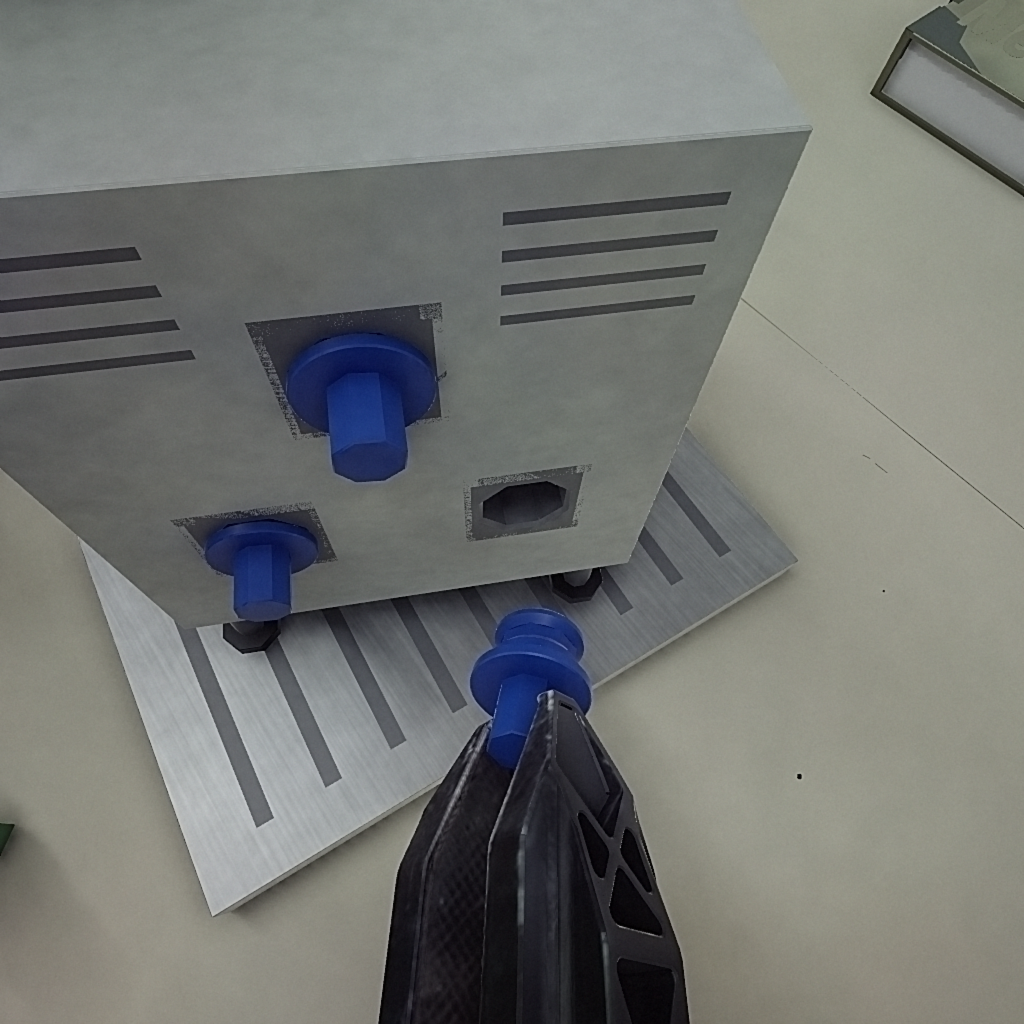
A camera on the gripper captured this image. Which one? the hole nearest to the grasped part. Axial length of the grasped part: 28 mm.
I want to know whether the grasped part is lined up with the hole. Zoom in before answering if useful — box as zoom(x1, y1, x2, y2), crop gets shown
zoom(270, 350, 730, 810)
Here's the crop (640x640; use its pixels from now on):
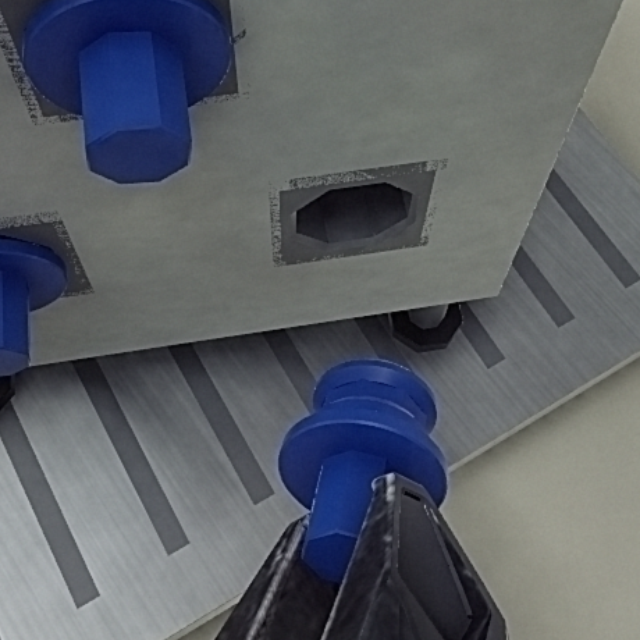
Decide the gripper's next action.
Swing the grasped part's back end 16.2 degrees to the right and 26.8 degrees away from the viewer, pivoting on its leading end. Move the grasped part 2.0 mm to the right and 0.7 mm away from the viewer. Then slide it straight in.
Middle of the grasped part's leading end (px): [377, 393]
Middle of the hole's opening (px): [354, 218]
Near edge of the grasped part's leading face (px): [376, 352]
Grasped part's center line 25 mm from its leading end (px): [349, 540]
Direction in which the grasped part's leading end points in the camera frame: [0.17, -0.61, 0.78]
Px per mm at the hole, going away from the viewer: 2.9
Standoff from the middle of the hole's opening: 29.6 mm
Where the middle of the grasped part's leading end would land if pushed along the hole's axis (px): [341, 218]
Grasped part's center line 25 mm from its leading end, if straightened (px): [412, 570]
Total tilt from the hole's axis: 31.0 degrees
